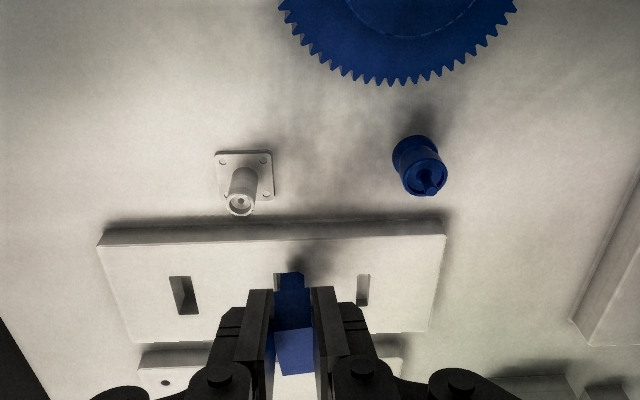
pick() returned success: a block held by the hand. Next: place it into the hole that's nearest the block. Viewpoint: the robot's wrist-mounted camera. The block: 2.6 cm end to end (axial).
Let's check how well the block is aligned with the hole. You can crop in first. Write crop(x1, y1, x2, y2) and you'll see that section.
crop(230, 220, 390, 380)
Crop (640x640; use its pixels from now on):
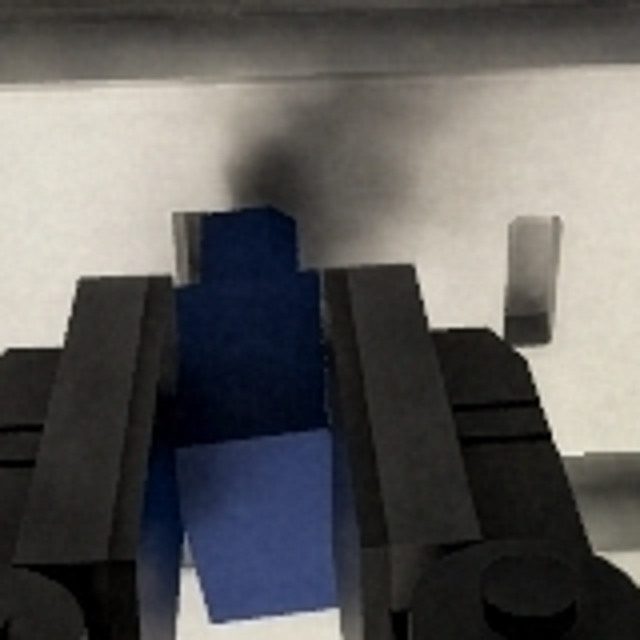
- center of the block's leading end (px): (261, 277)
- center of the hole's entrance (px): (233, 287)
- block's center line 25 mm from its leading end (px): (266, 518)
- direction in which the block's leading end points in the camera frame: [-0.06, -0.56, 0.83]
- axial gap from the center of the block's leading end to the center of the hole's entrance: 3.4 mm
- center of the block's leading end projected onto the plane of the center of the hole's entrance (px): (261, 249)
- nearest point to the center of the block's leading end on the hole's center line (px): (233, 315)
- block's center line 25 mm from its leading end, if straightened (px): (261, 518)

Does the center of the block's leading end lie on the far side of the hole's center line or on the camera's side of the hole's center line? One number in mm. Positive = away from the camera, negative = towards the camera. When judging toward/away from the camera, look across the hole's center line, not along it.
-4.8

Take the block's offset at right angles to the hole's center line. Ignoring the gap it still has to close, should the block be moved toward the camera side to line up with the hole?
No

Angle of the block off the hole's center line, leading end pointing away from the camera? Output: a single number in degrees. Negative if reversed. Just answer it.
0
